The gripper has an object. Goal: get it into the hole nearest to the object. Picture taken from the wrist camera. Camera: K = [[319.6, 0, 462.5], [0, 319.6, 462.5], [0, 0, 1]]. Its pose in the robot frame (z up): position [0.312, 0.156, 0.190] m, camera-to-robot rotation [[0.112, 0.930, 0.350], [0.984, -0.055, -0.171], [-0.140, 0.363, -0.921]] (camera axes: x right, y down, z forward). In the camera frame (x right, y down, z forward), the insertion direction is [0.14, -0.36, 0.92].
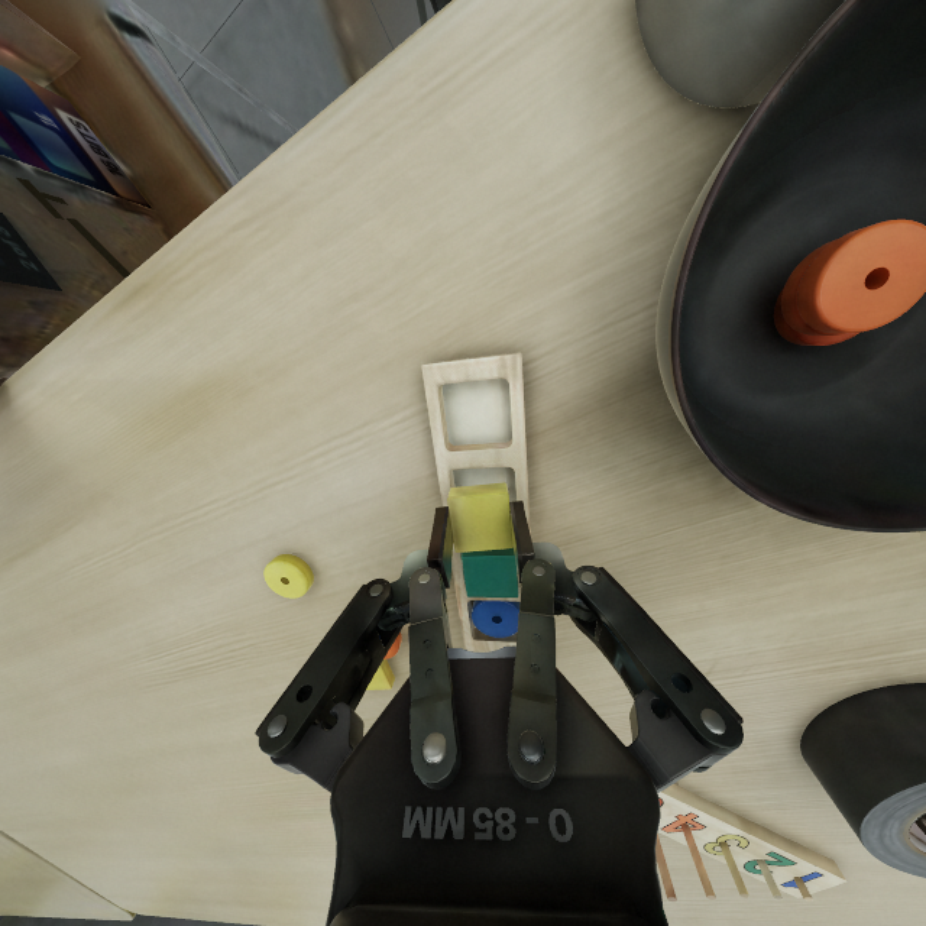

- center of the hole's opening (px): (483, 497)
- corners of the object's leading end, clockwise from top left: (449, 487), (506, 481), (511, 533), (457, 538)
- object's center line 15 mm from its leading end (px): (480, 522)
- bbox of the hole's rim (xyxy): [448, 466, 518, 525]
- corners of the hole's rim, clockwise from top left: (448, 470), (514, 466), (518, 524), (455, 525)
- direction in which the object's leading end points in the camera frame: [0.06, -0.28, 0.96]
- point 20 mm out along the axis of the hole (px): (481, 514)
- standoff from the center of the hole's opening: 15.4 mm
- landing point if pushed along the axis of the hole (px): (483, 498)
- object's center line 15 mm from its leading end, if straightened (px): (478, 524)
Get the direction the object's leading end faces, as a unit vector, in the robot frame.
[0.08, -0.09, -0.99]
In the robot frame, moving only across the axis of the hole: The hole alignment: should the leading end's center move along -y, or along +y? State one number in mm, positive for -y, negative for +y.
-0.4
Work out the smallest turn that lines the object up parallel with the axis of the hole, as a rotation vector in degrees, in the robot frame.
[5, 5, 0]
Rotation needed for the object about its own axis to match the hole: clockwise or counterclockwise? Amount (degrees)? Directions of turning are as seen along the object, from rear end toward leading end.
clockwise, 1°
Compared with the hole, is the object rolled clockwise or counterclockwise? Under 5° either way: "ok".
ok
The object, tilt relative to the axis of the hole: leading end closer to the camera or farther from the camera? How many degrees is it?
farther, 6°
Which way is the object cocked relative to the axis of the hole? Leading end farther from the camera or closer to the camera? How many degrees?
farther, 6°
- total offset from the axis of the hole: 0.5 mm
